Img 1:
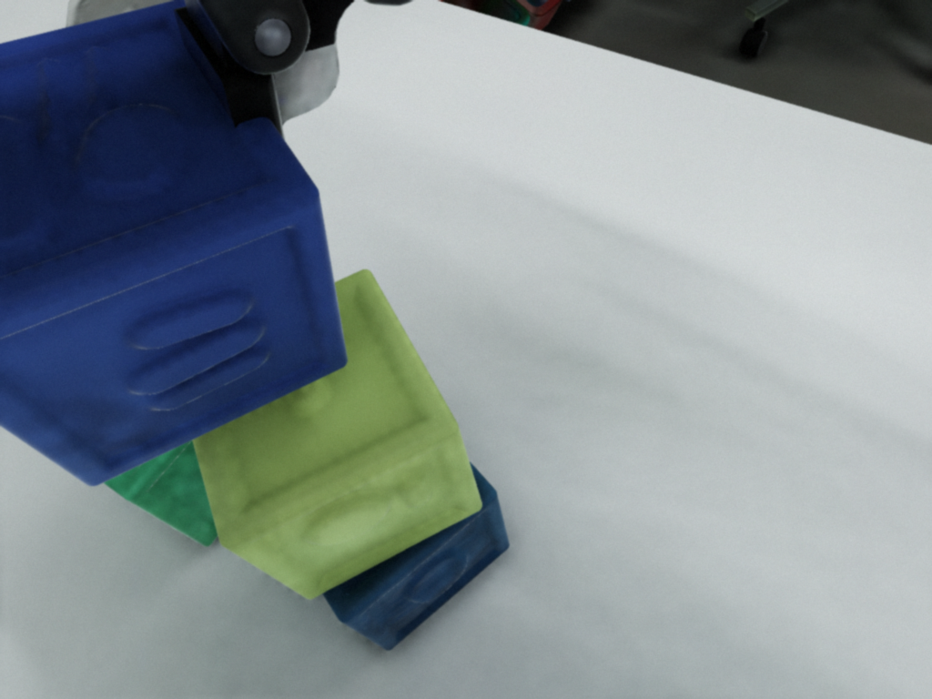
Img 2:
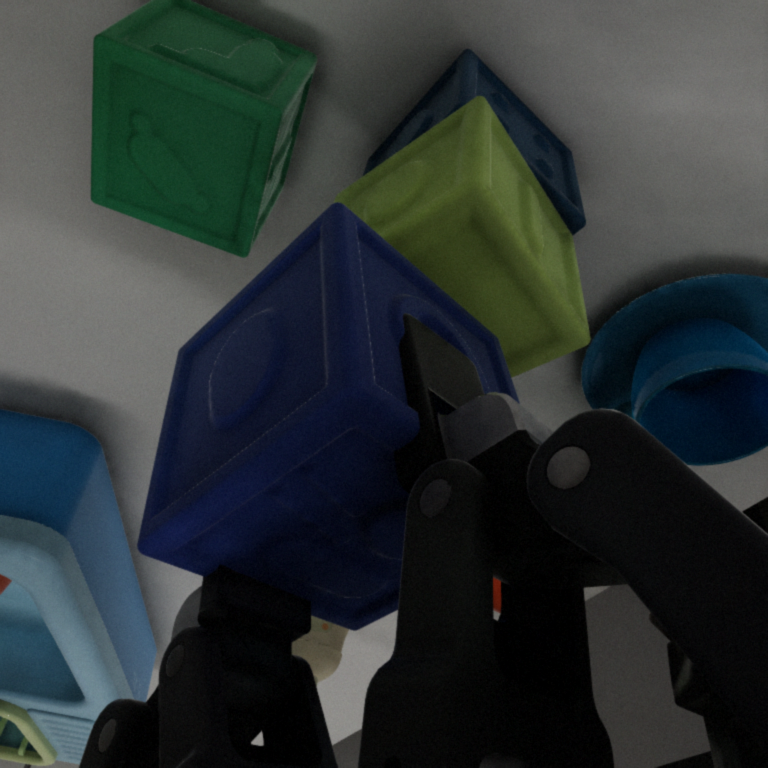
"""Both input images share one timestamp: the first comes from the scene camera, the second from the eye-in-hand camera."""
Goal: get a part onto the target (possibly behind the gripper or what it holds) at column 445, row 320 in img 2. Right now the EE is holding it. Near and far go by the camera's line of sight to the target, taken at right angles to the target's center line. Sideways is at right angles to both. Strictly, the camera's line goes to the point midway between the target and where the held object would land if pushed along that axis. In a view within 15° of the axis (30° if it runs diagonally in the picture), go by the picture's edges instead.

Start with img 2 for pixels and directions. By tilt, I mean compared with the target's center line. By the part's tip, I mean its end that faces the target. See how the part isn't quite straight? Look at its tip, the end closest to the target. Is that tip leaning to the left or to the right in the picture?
Left
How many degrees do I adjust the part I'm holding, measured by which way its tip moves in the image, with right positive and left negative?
11.5°
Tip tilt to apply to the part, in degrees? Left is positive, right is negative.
-11.5°
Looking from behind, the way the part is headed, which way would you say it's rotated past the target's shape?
Counterclockwise.
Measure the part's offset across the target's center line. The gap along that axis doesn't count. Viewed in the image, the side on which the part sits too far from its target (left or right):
Left
